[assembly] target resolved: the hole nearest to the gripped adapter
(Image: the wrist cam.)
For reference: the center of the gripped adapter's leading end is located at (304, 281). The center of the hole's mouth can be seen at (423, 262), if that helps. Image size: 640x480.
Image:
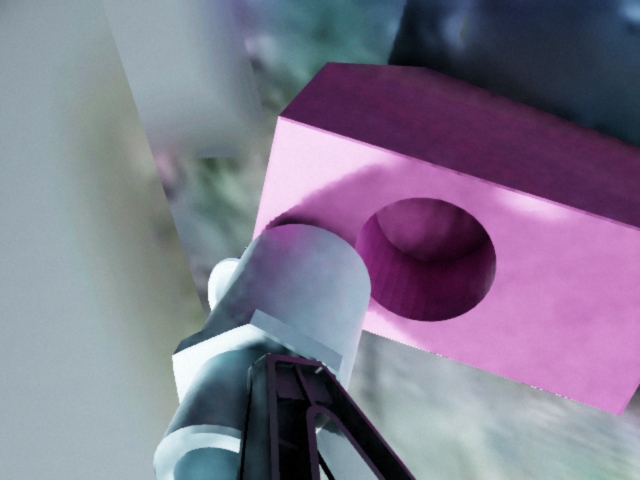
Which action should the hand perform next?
Swing the gripped adapter's rear end 2.7 degrees left, pivoting on its leading end. Move the gripped adapter 24 mm right and 13 mm closer to the camera. Then slide it straight in.
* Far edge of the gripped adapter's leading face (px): (289, 330)
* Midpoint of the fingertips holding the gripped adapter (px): (238, 413)
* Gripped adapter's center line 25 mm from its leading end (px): (278, 348)
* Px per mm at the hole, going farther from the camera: 3.8
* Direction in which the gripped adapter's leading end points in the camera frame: [0.20, -0.50, 0.84]
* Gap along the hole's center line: 5 mm
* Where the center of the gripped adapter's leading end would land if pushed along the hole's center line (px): (309, 271)
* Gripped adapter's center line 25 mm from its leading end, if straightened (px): (274, 343)
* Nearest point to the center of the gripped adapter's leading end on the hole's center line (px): (421, 272)
